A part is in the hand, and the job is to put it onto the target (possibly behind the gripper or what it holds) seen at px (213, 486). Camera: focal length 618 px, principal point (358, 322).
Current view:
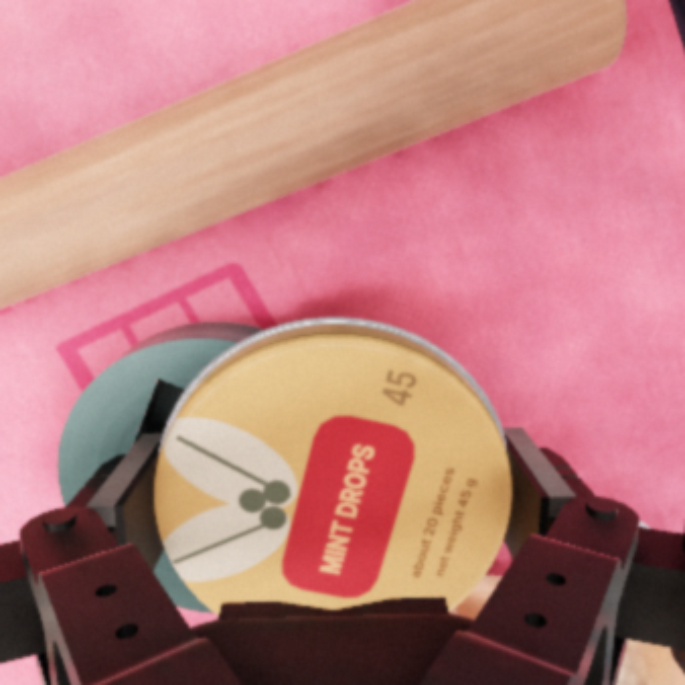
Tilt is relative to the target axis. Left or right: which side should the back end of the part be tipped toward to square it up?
Left
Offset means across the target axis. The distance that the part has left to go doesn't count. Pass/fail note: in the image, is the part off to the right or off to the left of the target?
Off to the right
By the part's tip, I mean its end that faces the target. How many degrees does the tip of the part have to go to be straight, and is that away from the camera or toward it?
2°, toward the camera
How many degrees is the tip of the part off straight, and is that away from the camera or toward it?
2°, away from the camera
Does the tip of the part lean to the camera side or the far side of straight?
It leans to the far side, by 2°.
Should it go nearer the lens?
No
